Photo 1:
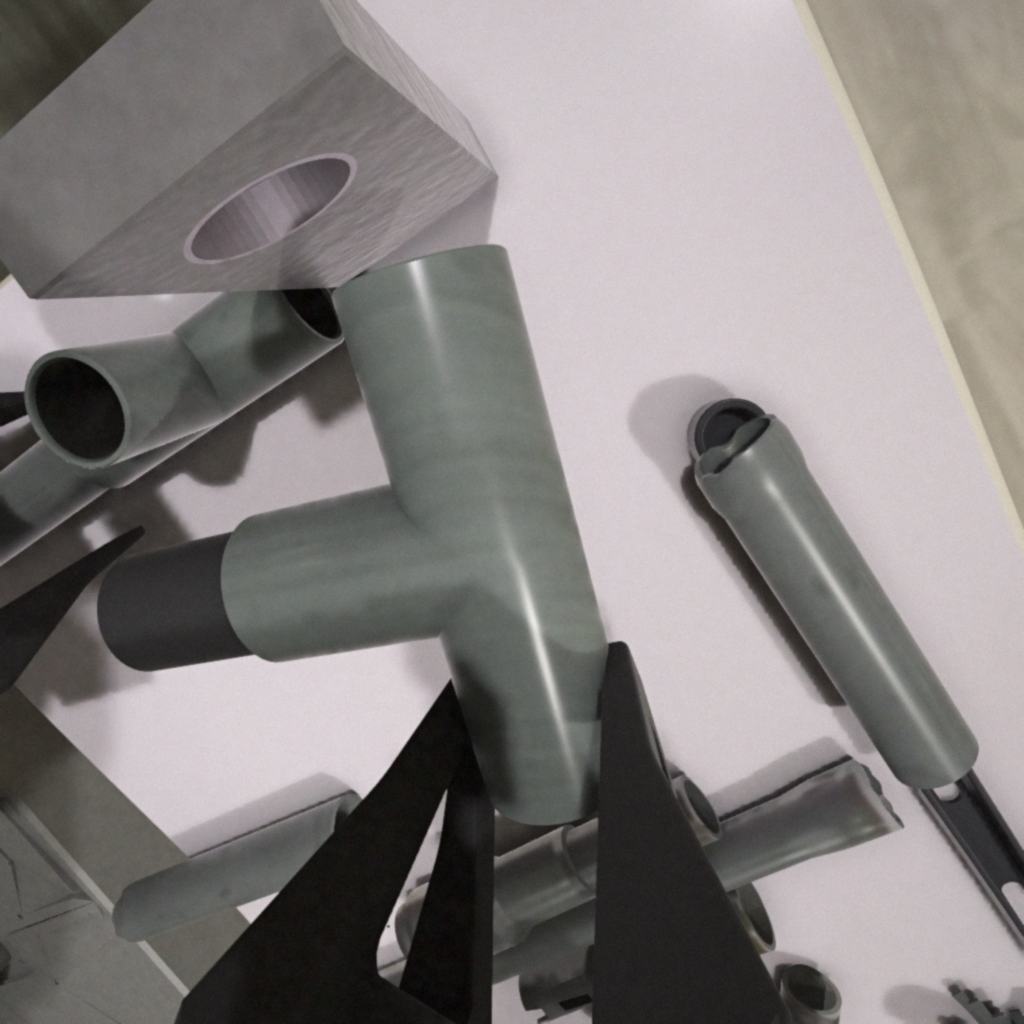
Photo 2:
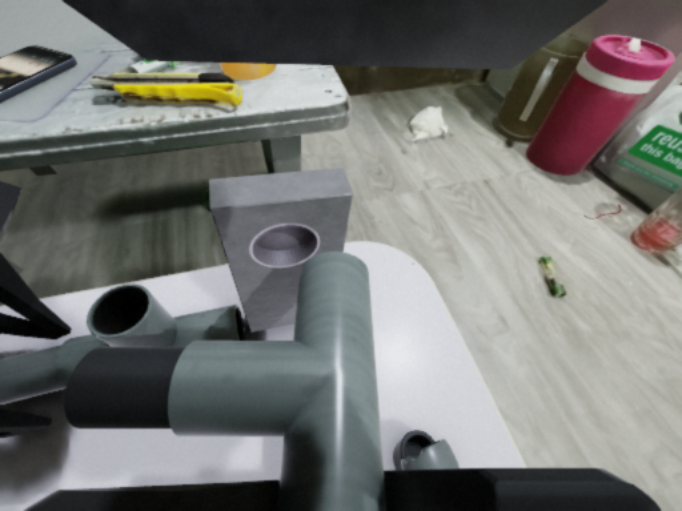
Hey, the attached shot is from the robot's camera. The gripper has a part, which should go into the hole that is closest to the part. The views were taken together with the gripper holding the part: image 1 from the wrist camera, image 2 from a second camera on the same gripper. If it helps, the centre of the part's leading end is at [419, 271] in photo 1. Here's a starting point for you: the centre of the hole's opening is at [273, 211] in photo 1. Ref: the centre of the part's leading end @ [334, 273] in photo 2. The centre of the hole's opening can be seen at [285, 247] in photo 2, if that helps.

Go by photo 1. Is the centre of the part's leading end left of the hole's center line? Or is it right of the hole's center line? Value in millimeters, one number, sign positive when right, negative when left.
16.8
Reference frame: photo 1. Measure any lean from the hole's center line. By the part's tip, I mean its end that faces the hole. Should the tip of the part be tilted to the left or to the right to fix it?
The tip should be tilted to the left.
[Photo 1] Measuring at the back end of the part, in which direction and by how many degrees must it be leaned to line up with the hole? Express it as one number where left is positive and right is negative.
-15°
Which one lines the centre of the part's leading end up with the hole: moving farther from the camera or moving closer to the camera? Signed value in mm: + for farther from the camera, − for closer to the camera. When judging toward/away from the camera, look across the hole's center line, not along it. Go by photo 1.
10.7
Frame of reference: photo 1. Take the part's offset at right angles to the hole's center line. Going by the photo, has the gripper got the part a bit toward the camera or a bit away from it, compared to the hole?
A bit toward the camera, 10.7 mm.
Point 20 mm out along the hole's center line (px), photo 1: [334, 310]
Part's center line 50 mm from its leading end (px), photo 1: [495, 538]
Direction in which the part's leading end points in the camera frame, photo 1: [-0.26, -0.94, -0.22]
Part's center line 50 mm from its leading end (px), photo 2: [333, 383]
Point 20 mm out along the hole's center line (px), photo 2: [292, 280]
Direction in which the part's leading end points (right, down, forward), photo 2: [0.00, -0.76, 0.65]
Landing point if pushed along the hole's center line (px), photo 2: [323, 235]
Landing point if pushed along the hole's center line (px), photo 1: [345, 144]
